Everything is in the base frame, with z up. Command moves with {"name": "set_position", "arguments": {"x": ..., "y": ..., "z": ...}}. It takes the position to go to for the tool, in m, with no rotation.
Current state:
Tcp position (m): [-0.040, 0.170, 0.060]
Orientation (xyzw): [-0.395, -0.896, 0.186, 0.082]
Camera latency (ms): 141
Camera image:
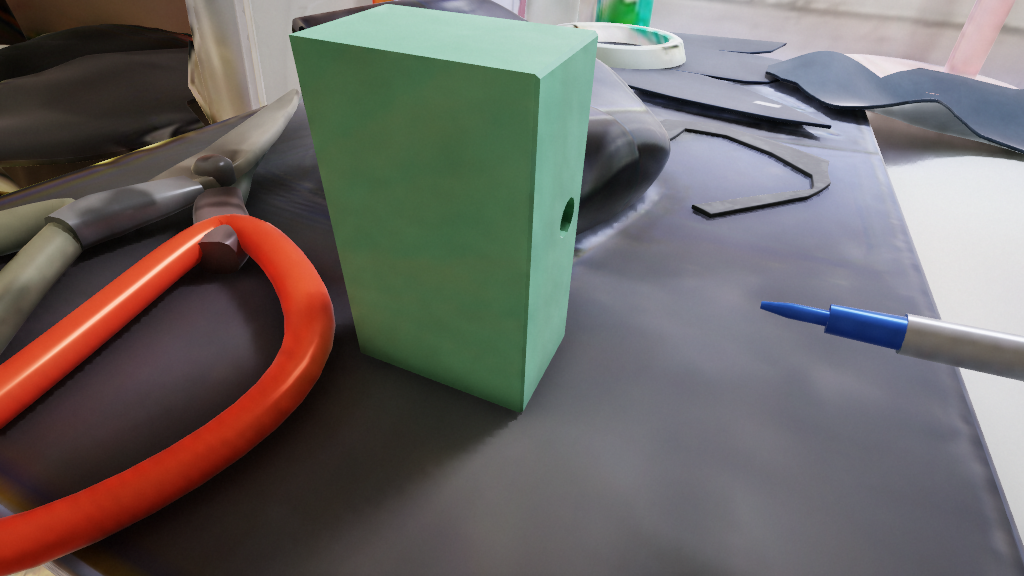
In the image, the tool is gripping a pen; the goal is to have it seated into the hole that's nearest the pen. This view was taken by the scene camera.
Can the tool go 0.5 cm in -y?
{"name": "set_position", "arguments": {"x": -0.040, "y": 0.165, "z": 0.060}}
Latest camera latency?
141 ms
